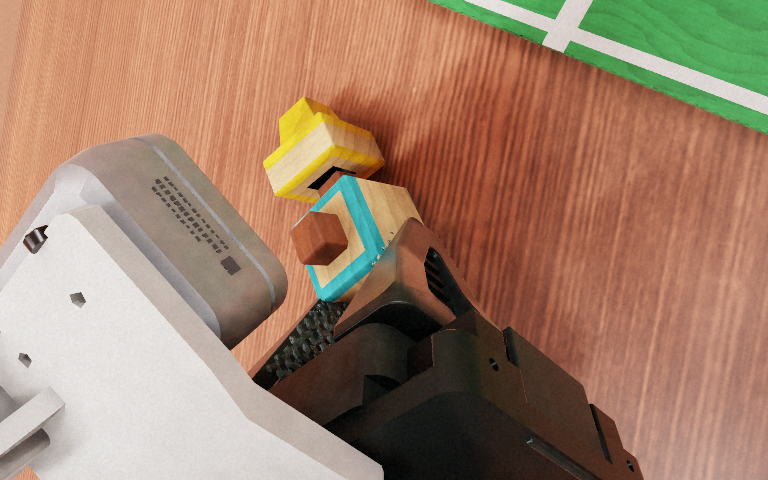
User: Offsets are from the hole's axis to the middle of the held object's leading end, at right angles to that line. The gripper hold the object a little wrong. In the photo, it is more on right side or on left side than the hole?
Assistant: Right side
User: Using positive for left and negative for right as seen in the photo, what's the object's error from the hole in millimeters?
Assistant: -2 mm
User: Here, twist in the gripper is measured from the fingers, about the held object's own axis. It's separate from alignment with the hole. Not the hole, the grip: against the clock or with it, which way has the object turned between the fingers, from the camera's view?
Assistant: against
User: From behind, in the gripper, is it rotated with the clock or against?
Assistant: against
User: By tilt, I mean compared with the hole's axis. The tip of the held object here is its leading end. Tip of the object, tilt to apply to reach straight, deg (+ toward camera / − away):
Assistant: 5°
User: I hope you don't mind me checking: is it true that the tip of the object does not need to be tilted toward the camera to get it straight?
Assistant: No
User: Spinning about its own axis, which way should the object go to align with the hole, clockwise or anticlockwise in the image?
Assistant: It should go clockwise.
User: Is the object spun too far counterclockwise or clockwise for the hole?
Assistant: Counterclockwise
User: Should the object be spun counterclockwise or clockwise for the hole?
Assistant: Clockwise
